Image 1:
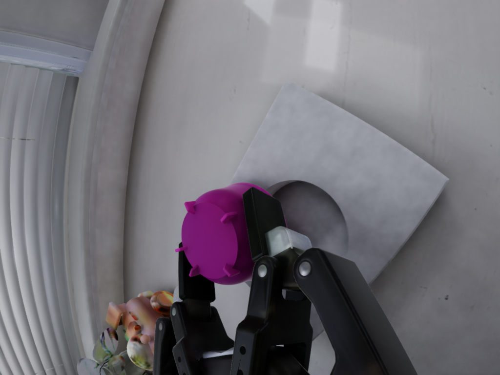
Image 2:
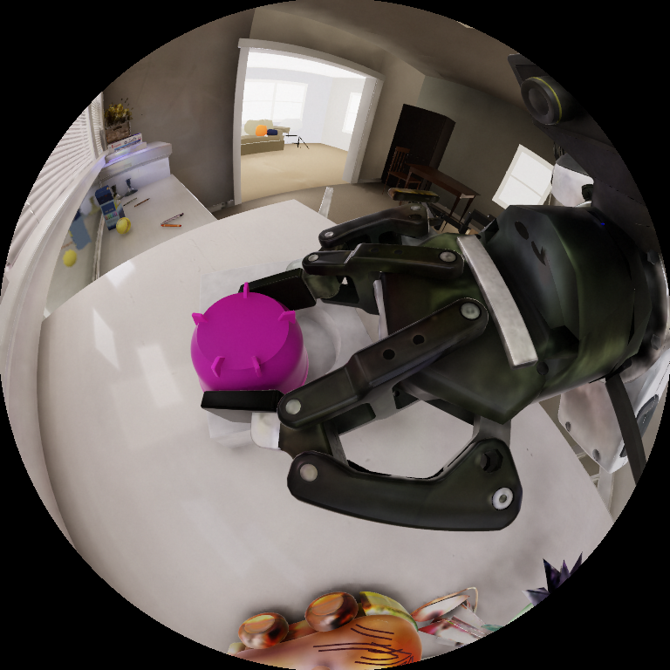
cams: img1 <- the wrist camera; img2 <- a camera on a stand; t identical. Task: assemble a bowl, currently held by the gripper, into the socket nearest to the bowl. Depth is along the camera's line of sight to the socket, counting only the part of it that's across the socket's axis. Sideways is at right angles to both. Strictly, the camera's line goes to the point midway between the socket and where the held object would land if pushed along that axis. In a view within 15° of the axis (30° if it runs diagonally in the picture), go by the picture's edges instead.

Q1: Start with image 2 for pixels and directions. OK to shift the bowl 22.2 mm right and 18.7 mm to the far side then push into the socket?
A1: Yes. It's already straight, so go ahead.
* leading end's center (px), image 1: [243, 232]
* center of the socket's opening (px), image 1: [292, 236]
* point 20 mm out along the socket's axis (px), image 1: [275, 243]
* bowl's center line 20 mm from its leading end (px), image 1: [221, 237]
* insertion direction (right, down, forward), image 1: [0.56, -0.02, 0.83]
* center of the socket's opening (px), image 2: [288, 337]
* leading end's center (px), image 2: [251, 362]
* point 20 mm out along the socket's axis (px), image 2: [289, 315]
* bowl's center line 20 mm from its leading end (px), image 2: [245, 341]
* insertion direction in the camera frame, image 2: [-0.17, 0.57, 0.80]
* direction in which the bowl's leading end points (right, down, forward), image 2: [-0.16, 0.57, 0.80]
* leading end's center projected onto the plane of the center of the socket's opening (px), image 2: [253, 369]
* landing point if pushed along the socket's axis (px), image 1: [250, 230]
